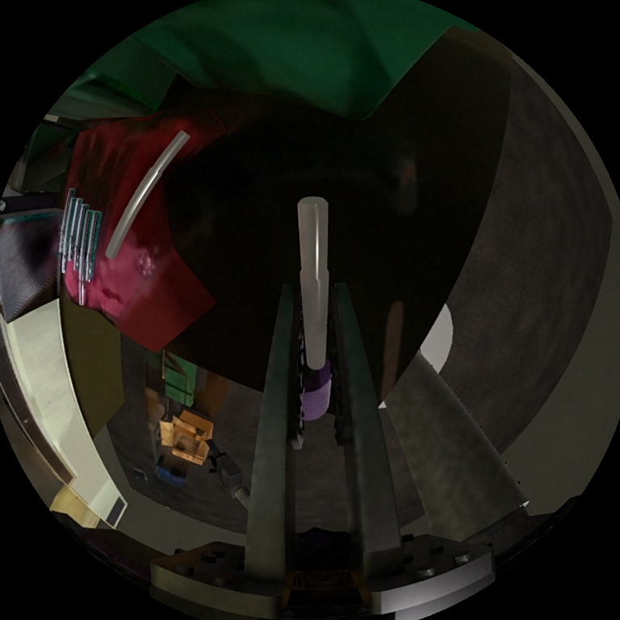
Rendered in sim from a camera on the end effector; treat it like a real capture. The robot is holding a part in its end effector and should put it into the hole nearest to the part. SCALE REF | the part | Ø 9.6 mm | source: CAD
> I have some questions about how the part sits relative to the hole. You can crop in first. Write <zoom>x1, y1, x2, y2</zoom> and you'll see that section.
<zoom>260, 300, 360, 400</zoom>
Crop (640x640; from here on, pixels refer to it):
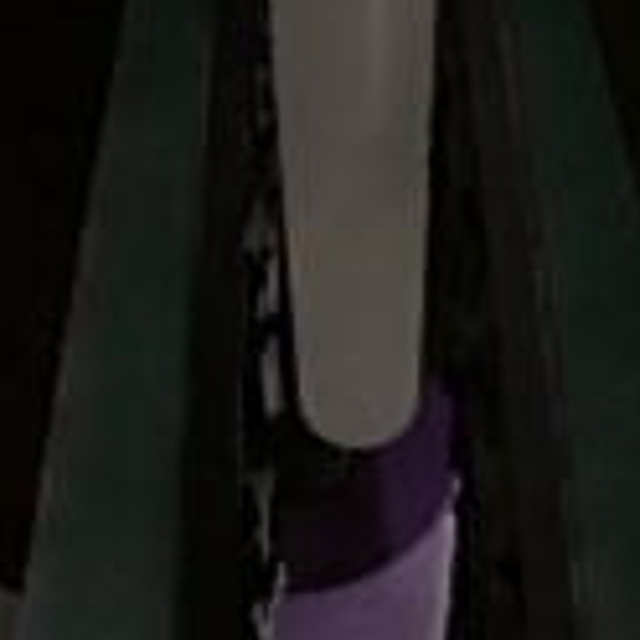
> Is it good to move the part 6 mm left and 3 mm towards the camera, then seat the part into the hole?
Not yet. Swing the part's rear end 6° away from the camera, pivoting on its leading end. Then make that move, and guide it straight in.
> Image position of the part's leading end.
[358, 403]
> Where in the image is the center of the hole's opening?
[288, 446]
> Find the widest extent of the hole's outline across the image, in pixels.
130 px
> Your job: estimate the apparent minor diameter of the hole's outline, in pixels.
106 px
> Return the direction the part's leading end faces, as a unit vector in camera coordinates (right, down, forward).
[0.03, 0.68, 0.73]
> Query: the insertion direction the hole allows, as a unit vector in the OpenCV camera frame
[0.03, 0.75, 0.66]
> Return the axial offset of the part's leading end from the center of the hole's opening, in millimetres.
2 mm
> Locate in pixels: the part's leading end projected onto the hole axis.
[287, 432]
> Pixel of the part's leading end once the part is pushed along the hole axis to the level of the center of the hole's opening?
[359, 417]
